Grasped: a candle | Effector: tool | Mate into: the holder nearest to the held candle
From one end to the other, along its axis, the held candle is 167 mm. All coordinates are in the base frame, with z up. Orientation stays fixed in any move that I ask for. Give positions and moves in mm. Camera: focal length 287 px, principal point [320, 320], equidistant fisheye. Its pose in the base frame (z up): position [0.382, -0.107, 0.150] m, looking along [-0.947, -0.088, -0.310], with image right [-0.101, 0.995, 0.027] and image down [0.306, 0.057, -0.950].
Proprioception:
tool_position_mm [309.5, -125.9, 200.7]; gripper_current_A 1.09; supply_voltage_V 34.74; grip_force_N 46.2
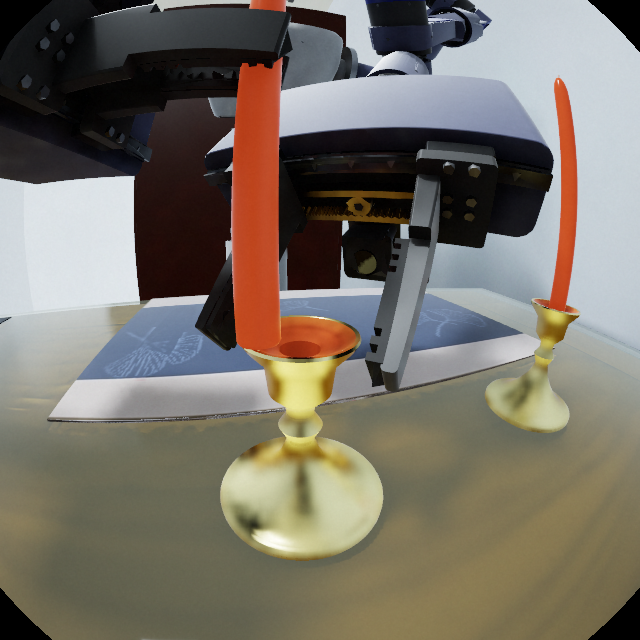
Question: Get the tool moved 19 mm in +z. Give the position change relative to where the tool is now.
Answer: [0.0, 0.0, 19.0]
